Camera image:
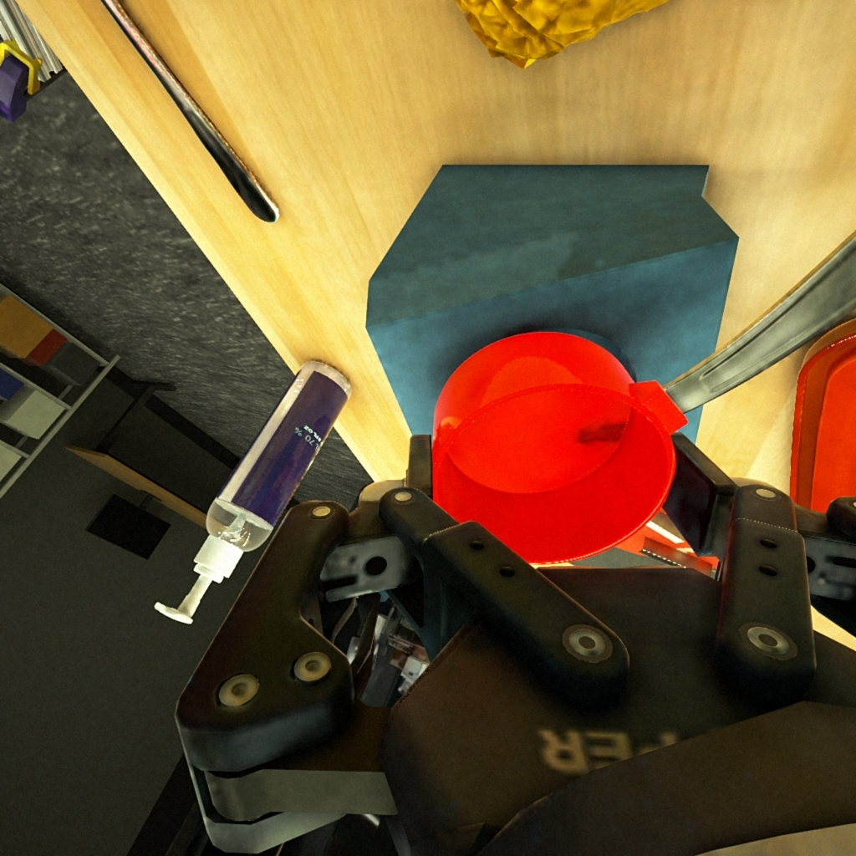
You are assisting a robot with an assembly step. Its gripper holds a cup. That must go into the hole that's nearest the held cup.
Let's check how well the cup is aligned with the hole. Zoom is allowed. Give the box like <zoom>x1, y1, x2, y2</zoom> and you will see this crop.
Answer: <zoom>320, 190, 740, 610</zoom>
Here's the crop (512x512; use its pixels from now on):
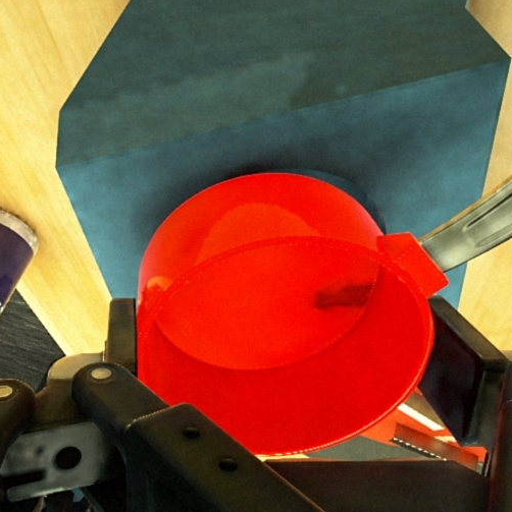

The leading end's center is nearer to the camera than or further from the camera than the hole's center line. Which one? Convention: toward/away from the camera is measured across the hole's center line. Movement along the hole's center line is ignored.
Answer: nearer

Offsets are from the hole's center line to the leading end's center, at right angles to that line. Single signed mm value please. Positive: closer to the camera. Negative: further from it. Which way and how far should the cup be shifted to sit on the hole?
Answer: -9.2

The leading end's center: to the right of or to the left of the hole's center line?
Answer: left

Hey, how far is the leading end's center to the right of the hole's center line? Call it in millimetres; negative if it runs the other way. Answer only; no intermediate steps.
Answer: -3.0

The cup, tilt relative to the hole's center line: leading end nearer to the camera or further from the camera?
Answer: further

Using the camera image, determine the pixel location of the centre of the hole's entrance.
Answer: (265, 264)

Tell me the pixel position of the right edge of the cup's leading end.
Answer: (382, 249)

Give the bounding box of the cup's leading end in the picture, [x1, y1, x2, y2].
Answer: [139, 170, 381, 367]

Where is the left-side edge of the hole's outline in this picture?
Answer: (153, 291)

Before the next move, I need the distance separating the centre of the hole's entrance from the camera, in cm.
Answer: 20.2 cm

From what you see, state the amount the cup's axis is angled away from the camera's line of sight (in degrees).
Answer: 37°

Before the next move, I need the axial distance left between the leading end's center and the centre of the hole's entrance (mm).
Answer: 14.1 mm

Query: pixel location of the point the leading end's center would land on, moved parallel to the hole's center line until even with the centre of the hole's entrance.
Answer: (250, 247)

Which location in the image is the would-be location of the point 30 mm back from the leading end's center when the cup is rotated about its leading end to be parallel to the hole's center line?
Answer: (279, 363)
